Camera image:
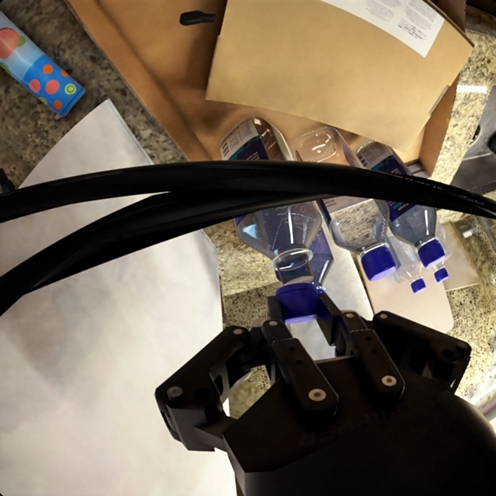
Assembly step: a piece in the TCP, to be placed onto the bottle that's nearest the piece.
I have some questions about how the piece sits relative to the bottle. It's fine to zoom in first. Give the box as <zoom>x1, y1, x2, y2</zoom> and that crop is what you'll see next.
<zoom>240, 240, 340, 340</zoom>
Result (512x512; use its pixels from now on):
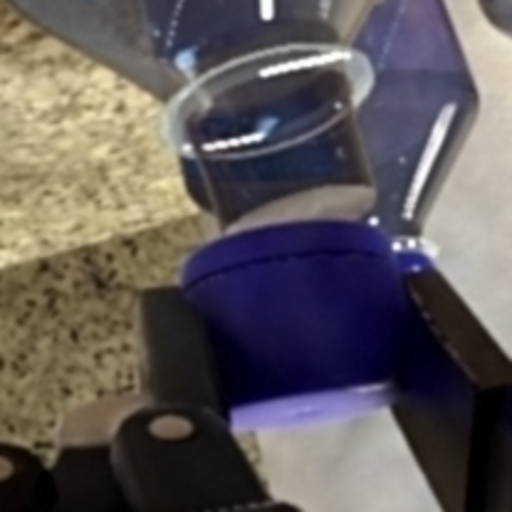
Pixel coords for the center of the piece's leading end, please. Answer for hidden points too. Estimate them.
(285, 254)
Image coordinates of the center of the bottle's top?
(300, 220)
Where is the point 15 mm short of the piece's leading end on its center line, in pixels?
(298, 361)
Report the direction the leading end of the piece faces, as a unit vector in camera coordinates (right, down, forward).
[-0.06, -0.88, 0.46]
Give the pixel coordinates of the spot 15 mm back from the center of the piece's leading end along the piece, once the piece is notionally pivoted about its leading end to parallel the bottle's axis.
(314, 358)
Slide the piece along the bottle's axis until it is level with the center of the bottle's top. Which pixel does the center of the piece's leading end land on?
(273, 213)
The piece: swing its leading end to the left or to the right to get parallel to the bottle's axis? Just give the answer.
Left
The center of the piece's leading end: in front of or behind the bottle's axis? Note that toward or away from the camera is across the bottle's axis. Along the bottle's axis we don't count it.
In front
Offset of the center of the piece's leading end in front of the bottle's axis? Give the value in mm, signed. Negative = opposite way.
6.2
